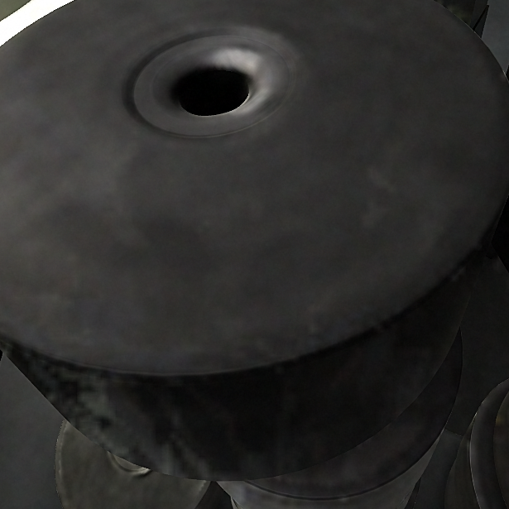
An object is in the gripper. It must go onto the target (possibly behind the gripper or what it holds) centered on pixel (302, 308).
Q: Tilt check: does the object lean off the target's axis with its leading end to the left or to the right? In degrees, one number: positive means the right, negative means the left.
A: 0

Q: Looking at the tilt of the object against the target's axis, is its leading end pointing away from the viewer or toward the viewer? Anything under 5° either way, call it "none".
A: none

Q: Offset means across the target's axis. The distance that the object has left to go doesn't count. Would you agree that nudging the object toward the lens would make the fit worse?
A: Yes

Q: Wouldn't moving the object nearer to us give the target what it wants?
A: No

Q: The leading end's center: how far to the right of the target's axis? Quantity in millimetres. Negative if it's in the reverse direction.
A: -15

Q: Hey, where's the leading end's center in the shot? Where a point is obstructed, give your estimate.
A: (235, 214)

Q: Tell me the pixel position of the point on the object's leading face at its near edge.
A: (248, 483)

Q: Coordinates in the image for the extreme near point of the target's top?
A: (331, 500)

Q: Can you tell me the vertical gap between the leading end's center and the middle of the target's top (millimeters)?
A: 66
